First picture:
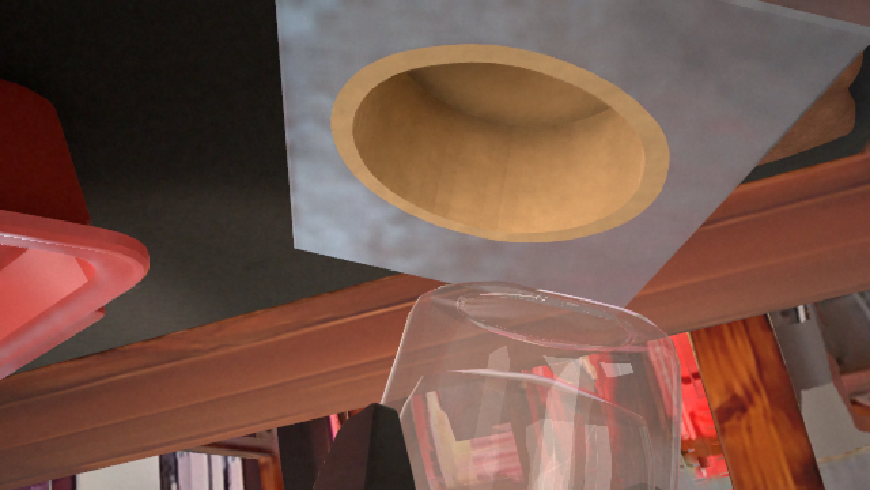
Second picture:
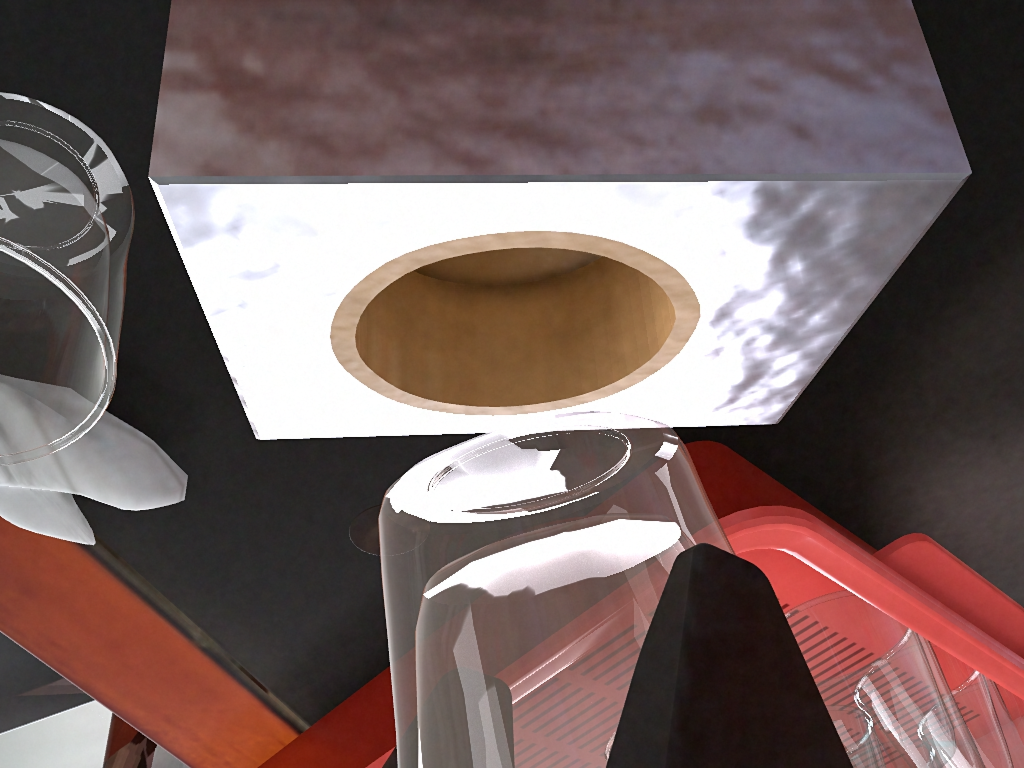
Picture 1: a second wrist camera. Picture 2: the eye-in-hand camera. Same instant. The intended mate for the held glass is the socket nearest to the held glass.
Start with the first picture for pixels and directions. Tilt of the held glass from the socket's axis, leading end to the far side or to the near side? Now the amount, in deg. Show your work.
Leading end at (545, 318)
20 mm back along its center line: (525, 433)
If it were straight, that would be at (530, 431)
The difference has a component of 4.5 px to the far side
At about 1.62 px/mm, that's 4.5 / 1.62 = 2.8 mm
Its rear end leans asin(2.8 / 20) = 8° that way, so its leading end points to the near side
So: Near side, 8 degrees
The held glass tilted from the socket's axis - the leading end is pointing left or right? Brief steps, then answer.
Leading end at (545, 318)
20 mm back along its center line: (525, 433)
If it were straight, that would be at (530, 431)
The difference has a component of 4.4 px left
At about 6.16 px/mm, that's 4.4 / 6.16 = 0.7 mm
Its rear end leans asin(0.7 / 20) = 2° that way, so its leading end points right
So: Right
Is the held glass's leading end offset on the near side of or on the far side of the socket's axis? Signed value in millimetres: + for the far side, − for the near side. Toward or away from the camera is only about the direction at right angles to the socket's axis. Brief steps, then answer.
The first picture: leading end at (545, 318), socket at (494, 160)
The second picture: leading end at (533, 467), socket at (515, 338)
Let g be the gap along the axis, d the offset away from the first picture's camera, and s the offset to the right in the first picture
s ≈ 13.5 mm
In the first picture it looks 25.3 mm out along the axis: 0.84 g + 0.55 d - 0.03 s = 25.3
In the second picture it looks 1.3 mm across the axis (right is positive): 1.0 d - 0.03 s = 1.3
Solving: g = 29.5 mm, d = 1.7 mm
So: 1.7
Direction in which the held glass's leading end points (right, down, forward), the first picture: [0.21, -0.92, 0.32]
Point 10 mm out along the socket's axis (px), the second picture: (519, 389)
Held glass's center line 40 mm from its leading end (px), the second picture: (599, 749)
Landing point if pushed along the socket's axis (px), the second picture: (519, 297)
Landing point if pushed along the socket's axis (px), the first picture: (564, 175)
